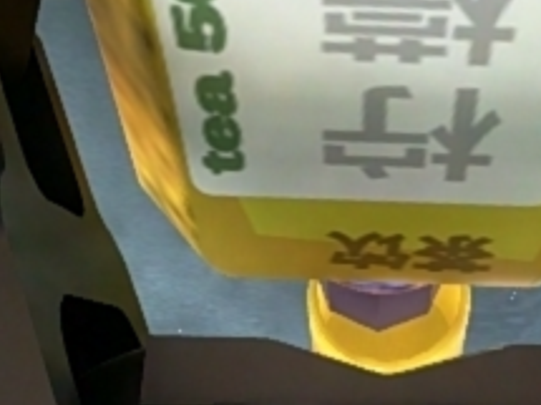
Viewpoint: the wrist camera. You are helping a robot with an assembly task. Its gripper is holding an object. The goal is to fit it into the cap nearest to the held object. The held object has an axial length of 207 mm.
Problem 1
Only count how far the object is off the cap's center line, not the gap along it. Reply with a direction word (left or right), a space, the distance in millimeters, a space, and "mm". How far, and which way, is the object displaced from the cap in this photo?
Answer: left 2 mm
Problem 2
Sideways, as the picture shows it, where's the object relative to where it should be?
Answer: Too far left
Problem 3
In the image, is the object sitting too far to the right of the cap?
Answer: No
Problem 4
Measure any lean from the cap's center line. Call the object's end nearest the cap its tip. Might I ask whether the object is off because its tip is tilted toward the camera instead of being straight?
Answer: No
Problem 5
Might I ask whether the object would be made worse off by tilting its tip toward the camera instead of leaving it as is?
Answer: No
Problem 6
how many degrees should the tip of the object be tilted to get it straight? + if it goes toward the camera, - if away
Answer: +2°
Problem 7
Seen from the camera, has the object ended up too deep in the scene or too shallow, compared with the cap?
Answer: Too deep
